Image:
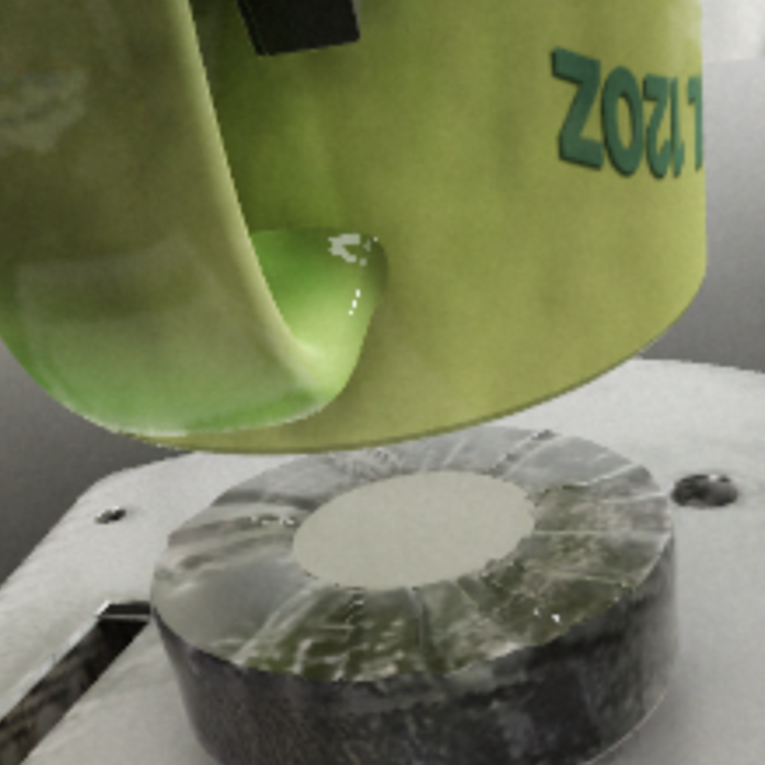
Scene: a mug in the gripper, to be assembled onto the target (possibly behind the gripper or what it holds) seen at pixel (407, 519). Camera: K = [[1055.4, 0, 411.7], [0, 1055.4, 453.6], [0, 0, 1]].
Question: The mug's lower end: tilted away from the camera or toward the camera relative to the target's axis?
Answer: away
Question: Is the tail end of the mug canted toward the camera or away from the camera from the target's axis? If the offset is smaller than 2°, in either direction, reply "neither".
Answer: toward
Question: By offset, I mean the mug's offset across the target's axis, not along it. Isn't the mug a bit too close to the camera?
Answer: No
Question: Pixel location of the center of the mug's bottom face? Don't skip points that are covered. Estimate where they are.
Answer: (374, 286)
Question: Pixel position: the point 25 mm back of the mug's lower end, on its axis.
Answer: (339, 97)
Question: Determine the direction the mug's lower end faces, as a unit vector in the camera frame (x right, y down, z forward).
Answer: [0.15, 0.84, 0.52]
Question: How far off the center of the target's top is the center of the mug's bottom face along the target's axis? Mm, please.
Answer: 31.0 mm
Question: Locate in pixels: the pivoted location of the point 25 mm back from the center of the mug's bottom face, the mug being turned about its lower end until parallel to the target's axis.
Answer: (340, 92)
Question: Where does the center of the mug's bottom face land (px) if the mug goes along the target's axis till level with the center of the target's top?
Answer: (409, 492)
